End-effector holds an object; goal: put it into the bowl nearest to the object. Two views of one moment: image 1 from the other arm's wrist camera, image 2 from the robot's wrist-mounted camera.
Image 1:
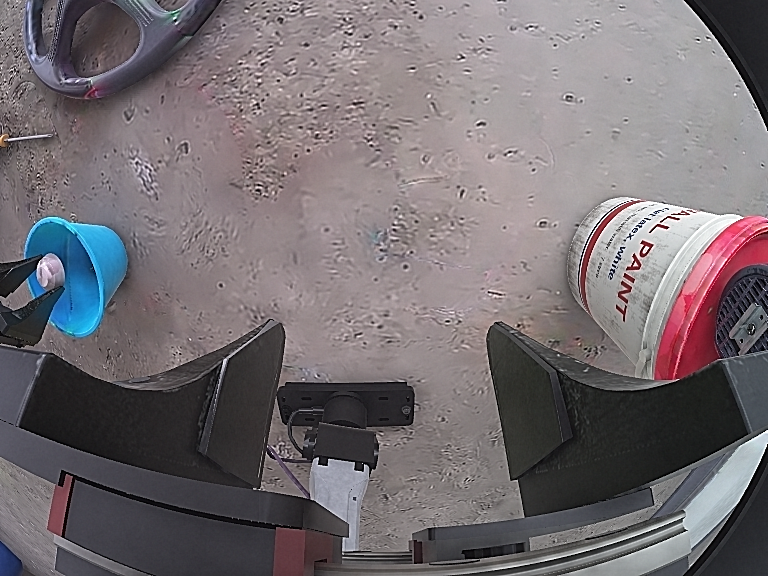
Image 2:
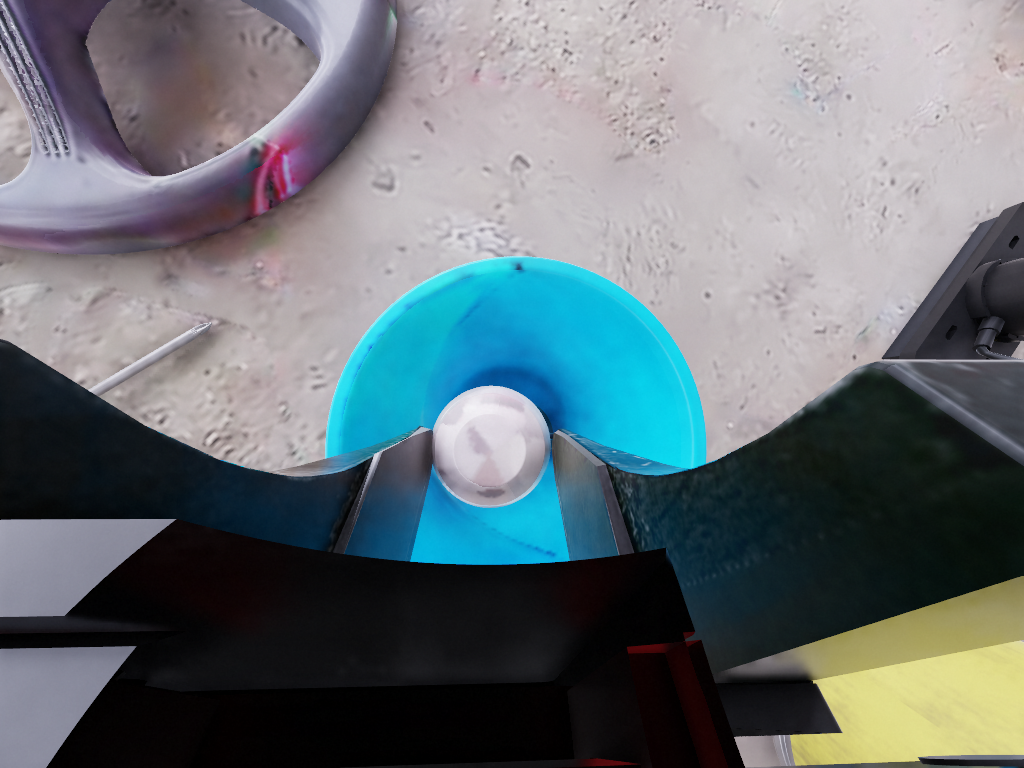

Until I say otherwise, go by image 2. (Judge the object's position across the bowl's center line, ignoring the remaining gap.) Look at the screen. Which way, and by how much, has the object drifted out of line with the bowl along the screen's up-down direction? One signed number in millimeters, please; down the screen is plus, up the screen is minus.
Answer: +1.2 mm
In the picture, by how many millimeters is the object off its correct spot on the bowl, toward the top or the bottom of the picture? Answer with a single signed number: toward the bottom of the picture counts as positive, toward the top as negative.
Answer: +1.2 mm
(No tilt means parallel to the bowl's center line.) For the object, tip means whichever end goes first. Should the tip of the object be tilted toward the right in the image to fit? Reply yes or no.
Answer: no
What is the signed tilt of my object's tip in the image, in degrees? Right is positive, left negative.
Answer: 4°
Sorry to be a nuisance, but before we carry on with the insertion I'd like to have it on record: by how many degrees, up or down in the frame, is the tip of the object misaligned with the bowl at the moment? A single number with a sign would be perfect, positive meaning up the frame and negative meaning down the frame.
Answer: -2°
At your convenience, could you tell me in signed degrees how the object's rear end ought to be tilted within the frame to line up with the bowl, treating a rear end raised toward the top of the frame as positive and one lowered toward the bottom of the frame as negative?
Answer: -2°
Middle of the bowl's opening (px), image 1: (66, 276)
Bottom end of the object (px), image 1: (53, 272)
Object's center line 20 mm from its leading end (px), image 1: (43, 276)
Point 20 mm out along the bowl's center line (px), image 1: (57, 281)
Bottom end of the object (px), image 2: (491, 445)
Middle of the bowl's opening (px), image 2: (523, 439)
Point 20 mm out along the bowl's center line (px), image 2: (530, 443)
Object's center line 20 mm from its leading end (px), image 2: (489, 449)
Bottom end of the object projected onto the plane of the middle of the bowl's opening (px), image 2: (489, 442)
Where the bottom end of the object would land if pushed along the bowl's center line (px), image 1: (59, 269)
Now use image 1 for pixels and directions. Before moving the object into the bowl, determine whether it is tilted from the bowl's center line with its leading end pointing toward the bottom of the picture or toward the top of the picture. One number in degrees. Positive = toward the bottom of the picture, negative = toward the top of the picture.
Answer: 4
